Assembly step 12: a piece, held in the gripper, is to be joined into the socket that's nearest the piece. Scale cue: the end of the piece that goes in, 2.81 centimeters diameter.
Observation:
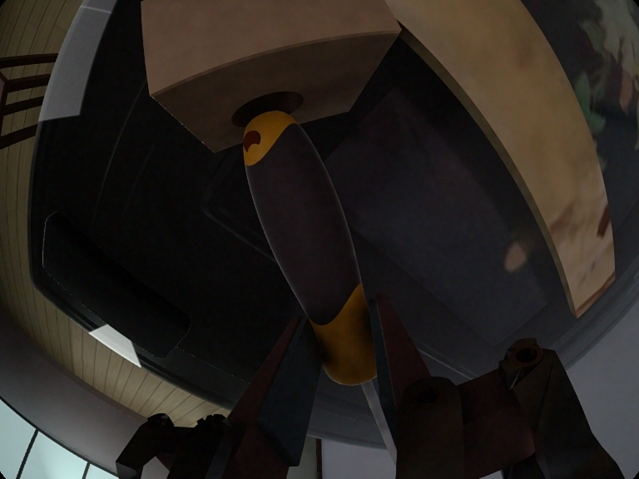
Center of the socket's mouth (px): (267, 110)
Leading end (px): (264, 117)
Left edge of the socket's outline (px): (232, 123)
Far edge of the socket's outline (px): (271, 122)
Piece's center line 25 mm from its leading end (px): (286, 175)
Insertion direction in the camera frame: [-0.32, -0.94, -0.12]
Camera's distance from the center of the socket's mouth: 10.8 cm
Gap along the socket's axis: 1.5 mm
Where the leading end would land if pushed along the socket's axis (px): (263, 113)
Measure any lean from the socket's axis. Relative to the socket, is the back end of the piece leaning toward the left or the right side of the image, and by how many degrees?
Toward the right side, 2 degrees
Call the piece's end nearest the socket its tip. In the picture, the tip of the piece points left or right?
left
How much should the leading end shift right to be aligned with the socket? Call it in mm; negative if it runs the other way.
+1.9
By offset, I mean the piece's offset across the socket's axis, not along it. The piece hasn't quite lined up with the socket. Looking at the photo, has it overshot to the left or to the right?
It has overshot to the left.
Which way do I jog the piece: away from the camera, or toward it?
toward
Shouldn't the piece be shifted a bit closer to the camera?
Yes
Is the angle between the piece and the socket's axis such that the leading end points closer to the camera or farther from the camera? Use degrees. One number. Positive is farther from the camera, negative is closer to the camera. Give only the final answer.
+1
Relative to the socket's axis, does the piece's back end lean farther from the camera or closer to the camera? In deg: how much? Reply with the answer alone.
1 degree closer
